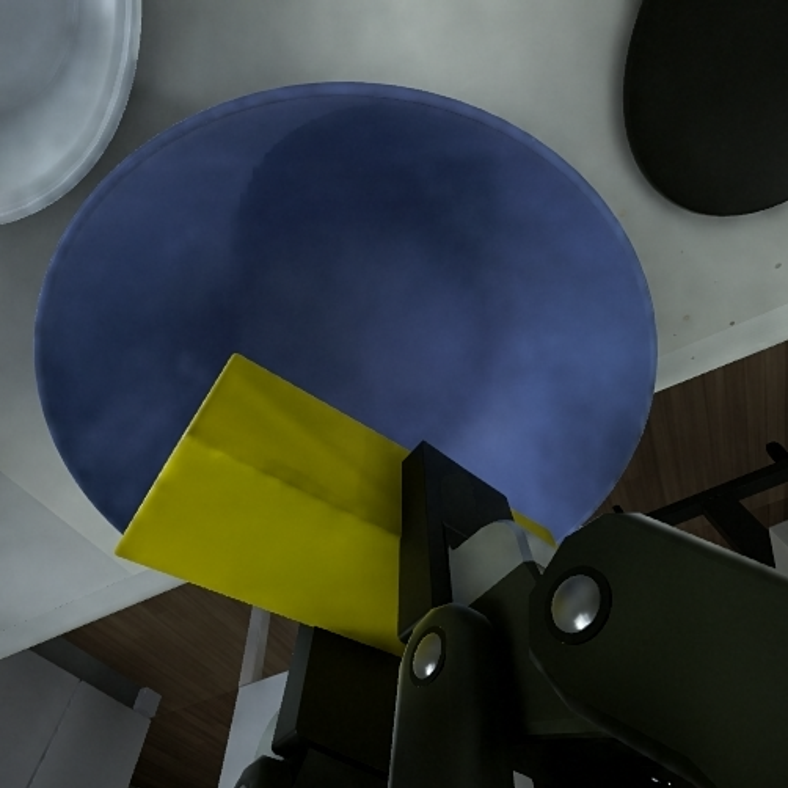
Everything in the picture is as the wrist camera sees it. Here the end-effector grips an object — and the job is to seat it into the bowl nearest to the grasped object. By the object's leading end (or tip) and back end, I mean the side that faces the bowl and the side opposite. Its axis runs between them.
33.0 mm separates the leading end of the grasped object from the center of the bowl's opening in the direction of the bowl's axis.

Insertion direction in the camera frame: [-0.08, -0.52, 0.85]
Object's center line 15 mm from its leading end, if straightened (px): (383, 548)
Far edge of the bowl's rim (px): (372, 613)

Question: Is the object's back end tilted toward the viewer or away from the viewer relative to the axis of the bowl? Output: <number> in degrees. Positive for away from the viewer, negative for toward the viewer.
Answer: -1.6

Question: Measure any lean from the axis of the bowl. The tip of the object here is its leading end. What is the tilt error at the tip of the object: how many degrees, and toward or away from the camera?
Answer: 1.6° away from the camera
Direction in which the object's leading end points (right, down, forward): [-0.08, -0.50, 0.86]
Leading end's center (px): (380, 493)
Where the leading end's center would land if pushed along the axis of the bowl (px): (376, 411)

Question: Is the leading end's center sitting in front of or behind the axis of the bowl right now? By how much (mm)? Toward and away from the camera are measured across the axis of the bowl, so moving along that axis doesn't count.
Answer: 9.3 mm in front

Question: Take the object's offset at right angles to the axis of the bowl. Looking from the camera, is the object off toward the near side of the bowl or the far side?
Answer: Near side
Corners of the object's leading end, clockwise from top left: (235, 350), (550, 529), (479, 590), (173, 449)
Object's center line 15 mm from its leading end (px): (383, 546)
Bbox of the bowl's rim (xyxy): [42, 95, 650, 613]
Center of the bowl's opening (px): (364, 439)
